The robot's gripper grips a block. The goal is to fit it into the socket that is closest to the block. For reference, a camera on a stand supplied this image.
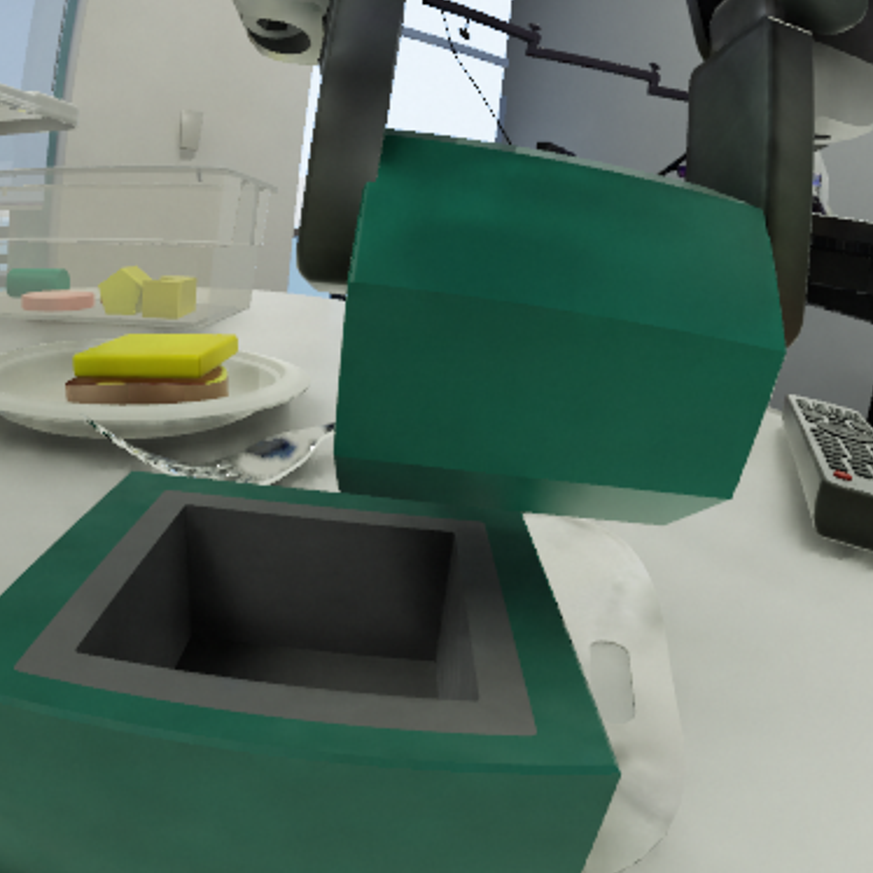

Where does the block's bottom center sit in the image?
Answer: (502, 474)
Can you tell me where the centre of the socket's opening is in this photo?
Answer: (297, 583)
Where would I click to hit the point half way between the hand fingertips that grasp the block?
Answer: (545, 325)
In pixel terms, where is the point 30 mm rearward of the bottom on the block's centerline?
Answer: (552, 239)
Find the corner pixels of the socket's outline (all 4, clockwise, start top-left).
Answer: (185, 504), (454, 531), (480, 701), (73, 651)
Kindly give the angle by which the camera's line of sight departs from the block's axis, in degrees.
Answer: 60°
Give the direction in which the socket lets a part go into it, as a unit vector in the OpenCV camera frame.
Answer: [-0.11, 0.94, 0.31]
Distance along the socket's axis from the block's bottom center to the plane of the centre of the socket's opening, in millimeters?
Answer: 13.5 mm
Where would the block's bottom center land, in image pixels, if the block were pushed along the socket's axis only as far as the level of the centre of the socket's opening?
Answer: (487, 569)
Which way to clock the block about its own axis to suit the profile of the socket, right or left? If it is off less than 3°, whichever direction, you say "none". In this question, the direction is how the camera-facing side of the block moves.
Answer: none
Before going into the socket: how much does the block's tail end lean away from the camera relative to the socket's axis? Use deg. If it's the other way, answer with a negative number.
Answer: -12
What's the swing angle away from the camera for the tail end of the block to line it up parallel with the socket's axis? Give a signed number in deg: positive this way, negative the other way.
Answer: 12
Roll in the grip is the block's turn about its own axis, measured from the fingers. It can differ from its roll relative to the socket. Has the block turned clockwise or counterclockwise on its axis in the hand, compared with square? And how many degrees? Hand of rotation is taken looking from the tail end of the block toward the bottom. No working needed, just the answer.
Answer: Clockwise, 1°
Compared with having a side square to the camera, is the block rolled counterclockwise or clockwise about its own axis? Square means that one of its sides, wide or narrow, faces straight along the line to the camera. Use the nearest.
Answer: Counterclockwise
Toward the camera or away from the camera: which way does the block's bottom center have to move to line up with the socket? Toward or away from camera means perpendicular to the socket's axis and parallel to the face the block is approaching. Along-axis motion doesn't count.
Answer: Toward
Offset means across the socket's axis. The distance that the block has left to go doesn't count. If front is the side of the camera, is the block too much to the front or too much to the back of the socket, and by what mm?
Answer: Too much to the back, 9.3 mm.
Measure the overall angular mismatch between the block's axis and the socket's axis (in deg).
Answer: 12°
